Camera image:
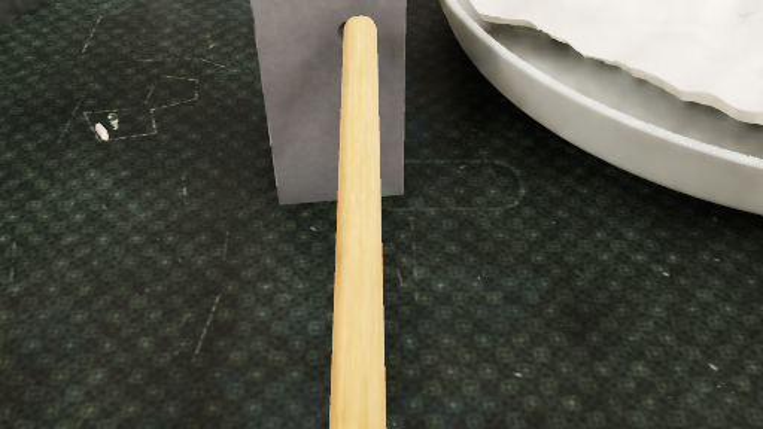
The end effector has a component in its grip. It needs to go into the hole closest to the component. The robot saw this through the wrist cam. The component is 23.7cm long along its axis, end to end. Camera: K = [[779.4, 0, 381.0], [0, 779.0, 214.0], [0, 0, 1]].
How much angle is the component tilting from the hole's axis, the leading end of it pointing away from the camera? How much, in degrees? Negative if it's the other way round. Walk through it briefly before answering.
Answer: If it were straight, the component would be seen about 31° from end-on
It's seen about 37° from end-on
Its tail end leans 37 - 31 = 6° further from the camera, so its leading end points nearer to the camera
Answer: -6
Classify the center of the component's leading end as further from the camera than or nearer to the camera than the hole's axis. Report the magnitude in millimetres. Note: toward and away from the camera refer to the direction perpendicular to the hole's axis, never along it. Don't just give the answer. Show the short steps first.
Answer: Leading end at [360, 26], hole at [355, 35]
Gap along the axis ≈ 4.6 mm
Pushed straight in, it lands at [357, 12]
Its miss has a component of 22.2 px nearer to the camera
Scale that way ≈ 5.17 px/mm
Offset = 22.2 / 5.17 = 4.3 mm
Answer: nearer, 4.3 mm
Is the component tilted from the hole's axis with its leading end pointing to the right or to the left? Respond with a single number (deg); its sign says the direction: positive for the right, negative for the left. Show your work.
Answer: Leading end at [360, 26]
50 mm back along its center line: [358, 276]
If it were straight, that would be at [398, 248]
The difference has a component of 44.8 px to the left
At about 8.25 px/mm, that's 44.8 / 8.25 = 5.4 mm
Its tail end leans asin(5.4 / 50) = 6° that way, so its leading end points to the right
Answer: +6
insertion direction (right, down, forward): [-0.11, -0.70, 0.71]
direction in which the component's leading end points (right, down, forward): [-0.01, -0.77, 0.64]
